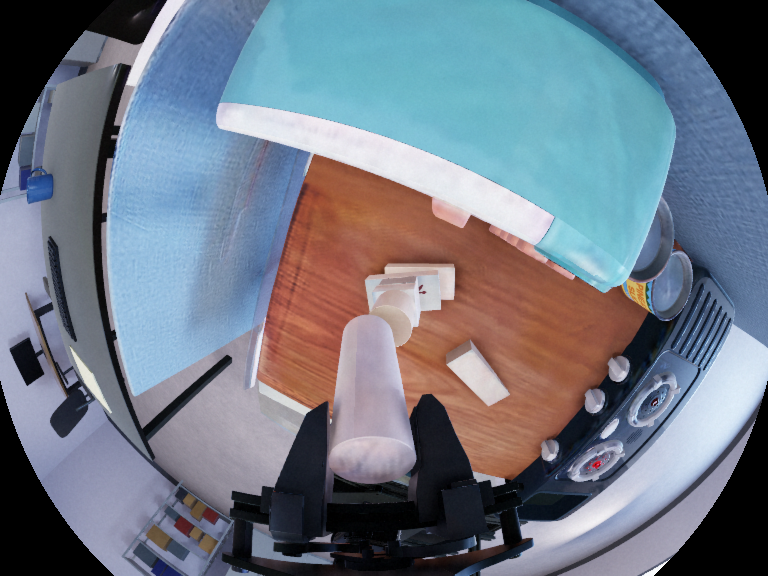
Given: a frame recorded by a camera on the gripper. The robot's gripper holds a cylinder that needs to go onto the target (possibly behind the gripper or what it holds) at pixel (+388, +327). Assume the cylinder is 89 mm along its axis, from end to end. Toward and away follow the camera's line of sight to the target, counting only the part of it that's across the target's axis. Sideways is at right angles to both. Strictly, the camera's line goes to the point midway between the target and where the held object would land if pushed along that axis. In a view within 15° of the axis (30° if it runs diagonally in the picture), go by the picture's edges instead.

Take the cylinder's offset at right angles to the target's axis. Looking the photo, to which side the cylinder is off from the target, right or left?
Left
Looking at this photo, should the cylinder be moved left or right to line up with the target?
It should be moved right.
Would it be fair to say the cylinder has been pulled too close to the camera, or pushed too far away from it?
pushed
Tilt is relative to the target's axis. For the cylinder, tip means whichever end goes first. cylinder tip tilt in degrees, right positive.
-14
